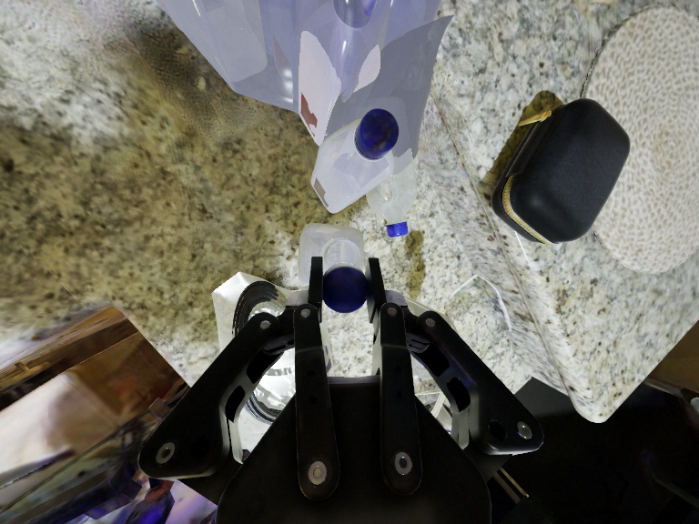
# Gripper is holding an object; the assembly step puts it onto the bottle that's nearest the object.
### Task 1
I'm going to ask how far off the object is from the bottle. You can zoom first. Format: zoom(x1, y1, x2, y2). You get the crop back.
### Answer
zoom(280, 200, 440, 360)
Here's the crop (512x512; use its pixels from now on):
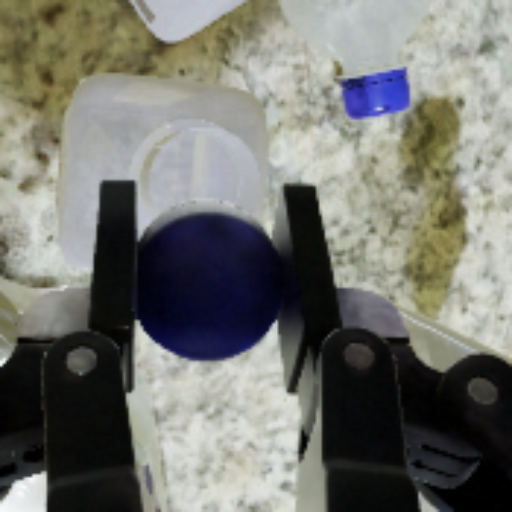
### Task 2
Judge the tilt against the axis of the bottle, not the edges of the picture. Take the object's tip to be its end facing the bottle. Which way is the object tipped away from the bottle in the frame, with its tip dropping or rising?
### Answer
rising
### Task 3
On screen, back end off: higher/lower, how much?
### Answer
Lower, 5°
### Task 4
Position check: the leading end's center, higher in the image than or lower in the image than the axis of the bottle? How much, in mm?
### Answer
lower, 17.7 mm
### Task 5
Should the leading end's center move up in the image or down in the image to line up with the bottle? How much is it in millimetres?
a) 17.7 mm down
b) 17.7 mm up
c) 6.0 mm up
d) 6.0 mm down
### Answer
b
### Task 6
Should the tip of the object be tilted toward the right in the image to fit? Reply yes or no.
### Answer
no
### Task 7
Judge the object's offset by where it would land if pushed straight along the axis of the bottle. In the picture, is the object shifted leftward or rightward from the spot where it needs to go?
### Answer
It's shifted leftward.
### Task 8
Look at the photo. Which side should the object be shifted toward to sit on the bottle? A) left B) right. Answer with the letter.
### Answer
B
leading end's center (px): (203, 268)
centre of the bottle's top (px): (205, 184)
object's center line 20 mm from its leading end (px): (209, 296)
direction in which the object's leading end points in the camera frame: [-0.08, -0.17, 0.98]
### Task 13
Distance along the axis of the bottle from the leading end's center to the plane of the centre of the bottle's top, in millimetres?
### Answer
Hard to tell when looking along the axis: probably 0 to 13 mm. A look from the side would help.
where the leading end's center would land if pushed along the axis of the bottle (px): (195, 261)
